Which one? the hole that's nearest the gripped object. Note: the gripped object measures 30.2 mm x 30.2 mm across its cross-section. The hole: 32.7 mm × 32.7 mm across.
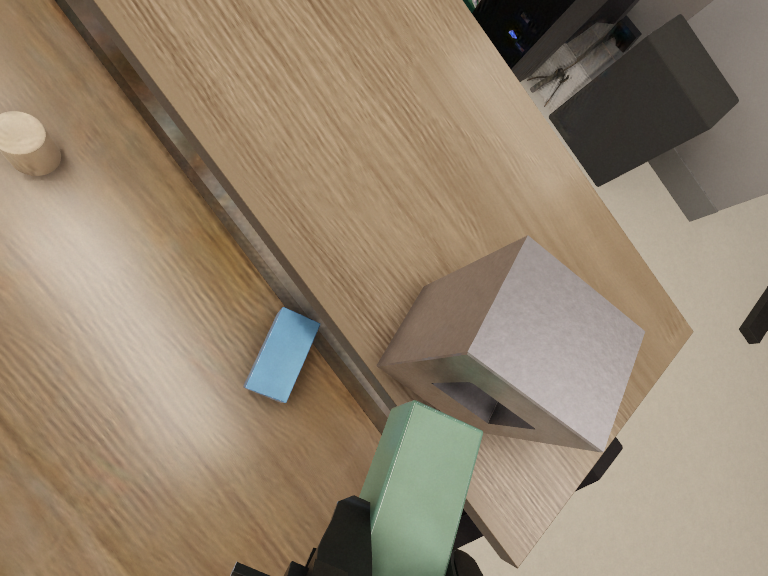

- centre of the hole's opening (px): (480, 404)
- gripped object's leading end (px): (435, 418)
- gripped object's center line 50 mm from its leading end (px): (392, 552)
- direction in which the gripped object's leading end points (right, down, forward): [0.35, -0.83, 0.43]
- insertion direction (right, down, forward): [0.50, -0.78, 0.37]
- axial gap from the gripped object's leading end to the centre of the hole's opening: 13 mm
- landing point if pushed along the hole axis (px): (449, 389)
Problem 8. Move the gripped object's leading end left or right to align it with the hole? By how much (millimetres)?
right, 13 mm
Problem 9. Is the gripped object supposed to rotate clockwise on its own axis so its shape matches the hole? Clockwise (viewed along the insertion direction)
yes
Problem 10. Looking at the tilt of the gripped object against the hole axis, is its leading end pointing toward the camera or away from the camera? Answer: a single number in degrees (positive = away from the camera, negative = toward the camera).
1
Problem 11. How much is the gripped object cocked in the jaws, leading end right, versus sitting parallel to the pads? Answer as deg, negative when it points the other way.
-1
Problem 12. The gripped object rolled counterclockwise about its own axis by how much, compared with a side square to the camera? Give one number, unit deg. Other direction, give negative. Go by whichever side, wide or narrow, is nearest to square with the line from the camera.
-18
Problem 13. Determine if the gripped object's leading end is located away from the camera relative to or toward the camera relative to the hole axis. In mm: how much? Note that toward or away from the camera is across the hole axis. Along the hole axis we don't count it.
away, 2 mm
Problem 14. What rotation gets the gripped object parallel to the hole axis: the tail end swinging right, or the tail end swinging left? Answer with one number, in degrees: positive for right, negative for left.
-9
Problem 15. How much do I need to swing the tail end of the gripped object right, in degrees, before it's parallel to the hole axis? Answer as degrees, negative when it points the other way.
-9
